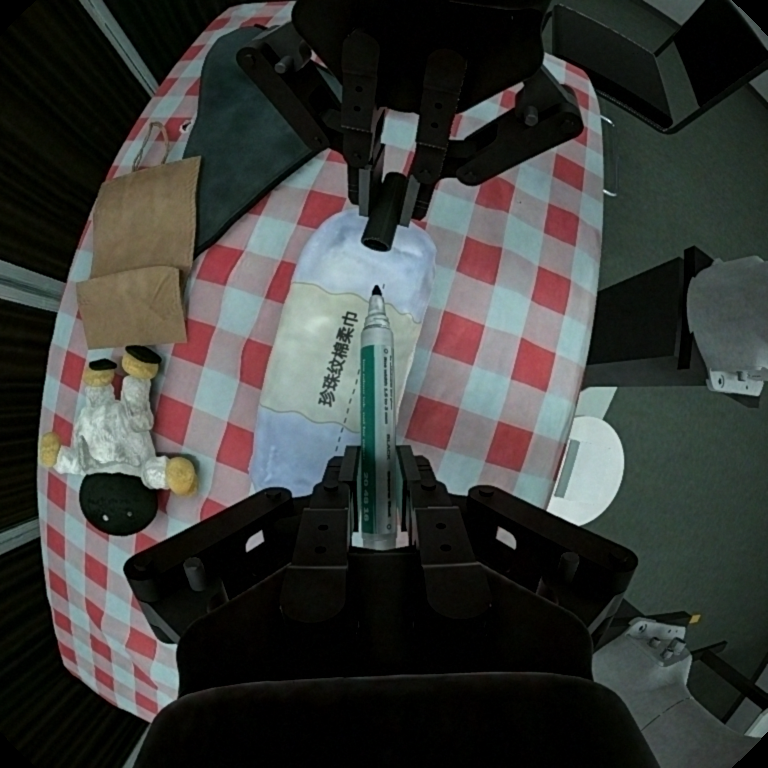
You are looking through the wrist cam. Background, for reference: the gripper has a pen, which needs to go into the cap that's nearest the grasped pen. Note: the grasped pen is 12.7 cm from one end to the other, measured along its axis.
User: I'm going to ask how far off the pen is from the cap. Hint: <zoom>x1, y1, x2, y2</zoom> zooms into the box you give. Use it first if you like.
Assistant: <zoom>310, 190, 450, 330</zoom>
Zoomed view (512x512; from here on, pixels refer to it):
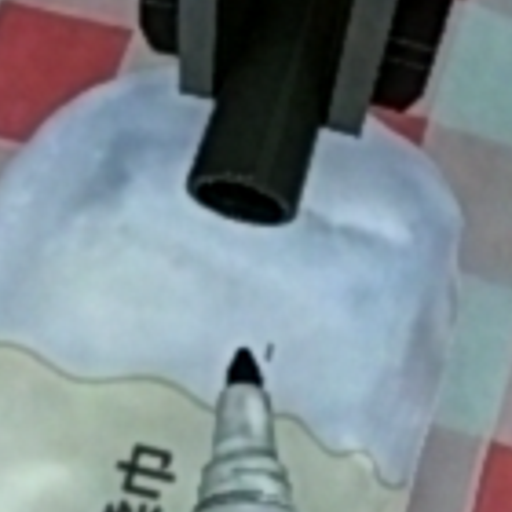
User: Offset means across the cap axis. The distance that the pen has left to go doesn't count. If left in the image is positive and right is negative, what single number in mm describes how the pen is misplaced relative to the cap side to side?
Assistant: -6.3 mm
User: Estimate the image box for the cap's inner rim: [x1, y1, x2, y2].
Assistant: [196, 180, 284, 221]
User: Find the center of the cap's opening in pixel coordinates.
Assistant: (240, 201)
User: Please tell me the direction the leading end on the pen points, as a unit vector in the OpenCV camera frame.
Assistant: [-0.02, -0.97, 0.25]
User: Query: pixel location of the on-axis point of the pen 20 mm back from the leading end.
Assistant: (244, 478)
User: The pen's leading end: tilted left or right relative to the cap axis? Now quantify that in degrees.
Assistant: Left, 14°
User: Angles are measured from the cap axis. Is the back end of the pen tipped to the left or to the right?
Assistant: right
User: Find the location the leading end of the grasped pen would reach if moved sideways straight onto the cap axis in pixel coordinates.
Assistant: (201, 328)
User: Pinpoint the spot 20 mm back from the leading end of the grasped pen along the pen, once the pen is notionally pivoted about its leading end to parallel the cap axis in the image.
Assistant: (204, 483)
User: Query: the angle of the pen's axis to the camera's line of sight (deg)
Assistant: 60°
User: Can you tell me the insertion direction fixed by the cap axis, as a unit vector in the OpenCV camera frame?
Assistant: [0.26, -0.96, 0.02]
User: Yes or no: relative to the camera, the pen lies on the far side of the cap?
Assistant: Yes
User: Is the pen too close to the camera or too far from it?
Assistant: Too far
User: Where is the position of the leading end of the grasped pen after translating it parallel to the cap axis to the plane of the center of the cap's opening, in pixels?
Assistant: (280, 224)
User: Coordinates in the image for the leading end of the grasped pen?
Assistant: (243, 348)
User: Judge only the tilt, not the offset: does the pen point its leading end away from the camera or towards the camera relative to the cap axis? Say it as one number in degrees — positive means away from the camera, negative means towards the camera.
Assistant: 16
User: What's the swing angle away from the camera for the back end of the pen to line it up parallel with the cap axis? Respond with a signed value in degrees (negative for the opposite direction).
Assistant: 16
